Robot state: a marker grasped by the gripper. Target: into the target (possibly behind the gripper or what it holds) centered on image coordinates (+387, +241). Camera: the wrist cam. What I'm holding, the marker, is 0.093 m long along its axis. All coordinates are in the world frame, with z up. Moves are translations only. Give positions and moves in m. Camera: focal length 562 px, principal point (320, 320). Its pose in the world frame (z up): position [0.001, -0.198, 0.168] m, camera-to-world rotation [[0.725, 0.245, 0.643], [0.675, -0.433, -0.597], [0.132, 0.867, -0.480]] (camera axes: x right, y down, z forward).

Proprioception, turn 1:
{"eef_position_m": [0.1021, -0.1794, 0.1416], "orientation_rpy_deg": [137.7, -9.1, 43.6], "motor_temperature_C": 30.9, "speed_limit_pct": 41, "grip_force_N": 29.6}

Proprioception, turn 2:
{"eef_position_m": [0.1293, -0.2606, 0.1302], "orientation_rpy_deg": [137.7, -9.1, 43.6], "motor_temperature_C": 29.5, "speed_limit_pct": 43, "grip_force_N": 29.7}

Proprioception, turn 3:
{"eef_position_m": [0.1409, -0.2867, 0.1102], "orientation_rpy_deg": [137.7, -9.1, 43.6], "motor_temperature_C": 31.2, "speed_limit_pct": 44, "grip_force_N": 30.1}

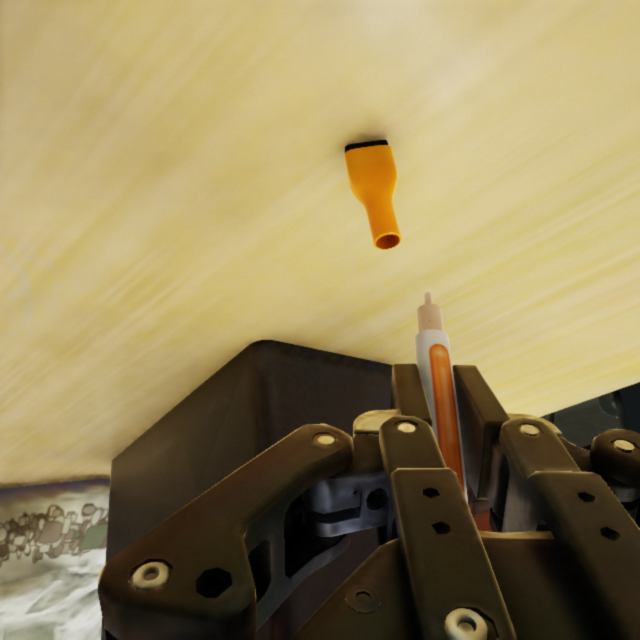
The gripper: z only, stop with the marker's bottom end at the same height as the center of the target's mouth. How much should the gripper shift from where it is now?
[0.0000, 0.0000, -0.0290]
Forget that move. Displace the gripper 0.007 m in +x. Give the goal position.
[0.1479, -0.2867, 0.1102]
